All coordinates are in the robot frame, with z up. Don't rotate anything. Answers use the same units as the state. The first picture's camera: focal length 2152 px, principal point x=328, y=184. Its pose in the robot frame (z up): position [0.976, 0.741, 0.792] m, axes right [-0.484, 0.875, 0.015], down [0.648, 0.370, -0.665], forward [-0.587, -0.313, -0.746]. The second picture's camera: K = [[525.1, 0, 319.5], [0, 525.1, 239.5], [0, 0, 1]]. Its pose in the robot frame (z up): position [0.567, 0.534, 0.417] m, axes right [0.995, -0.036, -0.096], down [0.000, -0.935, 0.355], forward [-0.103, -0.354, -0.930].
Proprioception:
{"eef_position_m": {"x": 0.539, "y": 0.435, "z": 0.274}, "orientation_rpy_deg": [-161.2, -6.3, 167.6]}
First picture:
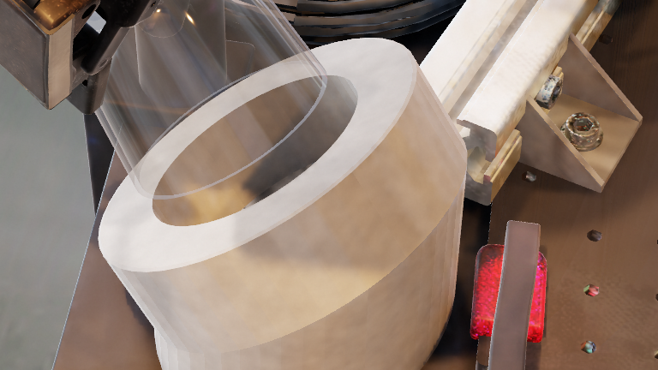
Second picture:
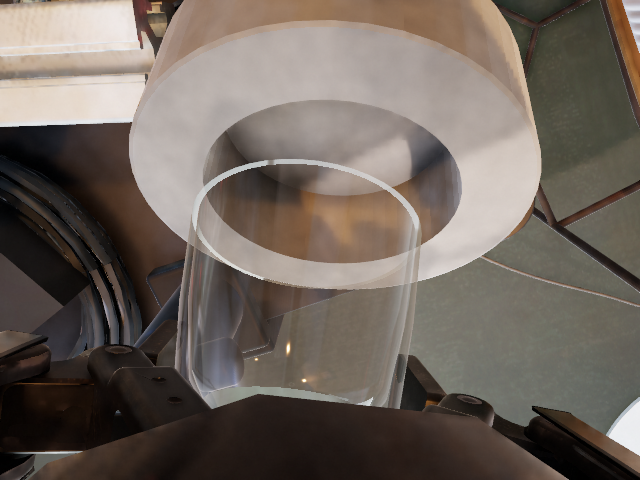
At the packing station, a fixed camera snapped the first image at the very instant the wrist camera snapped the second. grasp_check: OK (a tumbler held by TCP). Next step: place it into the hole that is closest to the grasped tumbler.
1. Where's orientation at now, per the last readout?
[-161.2, -6.3, 167.6]

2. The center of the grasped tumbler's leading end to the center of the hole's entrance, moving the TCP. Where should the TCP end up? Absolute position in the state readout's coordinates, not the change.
{"x": 0.548, "y": 0.450, "z": 0.280}
